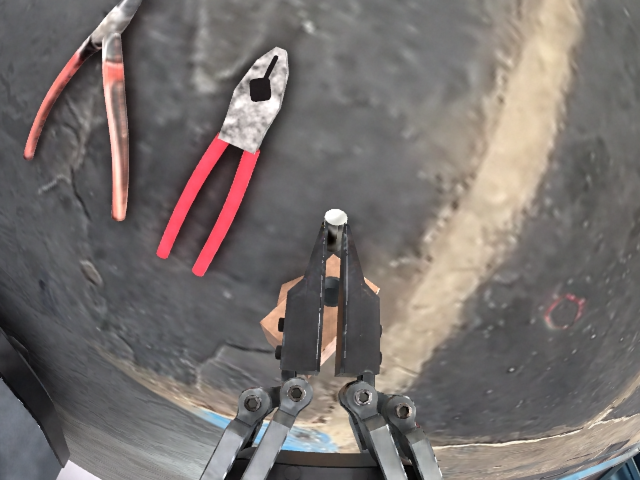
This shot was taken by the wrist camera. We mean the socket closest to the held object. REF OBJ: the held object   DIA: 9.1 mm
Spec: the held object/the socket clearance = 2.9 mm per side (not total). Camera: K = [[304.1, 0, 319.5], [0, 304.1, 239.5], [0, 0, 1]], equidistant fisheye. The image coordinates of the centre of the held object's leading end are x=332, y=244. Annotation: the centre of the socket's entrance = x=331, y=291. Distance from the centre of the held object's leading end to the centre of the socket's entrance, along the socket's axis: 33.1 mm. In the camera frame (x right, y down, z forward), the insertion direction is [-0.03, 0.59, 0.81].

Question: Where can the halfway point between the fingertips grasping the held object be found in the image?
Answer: x=335, y=221

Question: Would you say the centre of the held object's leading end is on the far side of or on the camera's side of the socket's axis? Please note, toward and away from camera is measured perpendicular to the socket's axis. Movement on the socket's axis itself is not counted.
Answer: Far side

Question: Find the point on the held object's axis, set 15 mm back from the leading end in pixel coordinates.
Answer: x=335, y=221

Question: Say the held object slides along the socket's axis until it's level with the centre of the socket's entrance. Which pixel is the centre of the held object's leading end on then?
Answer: x=328, y=279

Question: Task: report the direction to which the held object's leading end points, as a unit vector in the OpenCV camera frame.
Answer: [-0.05, 0.63, 0.78]

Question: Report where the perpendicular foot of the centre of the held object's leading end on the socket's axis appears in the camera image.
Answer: x=336, y=257
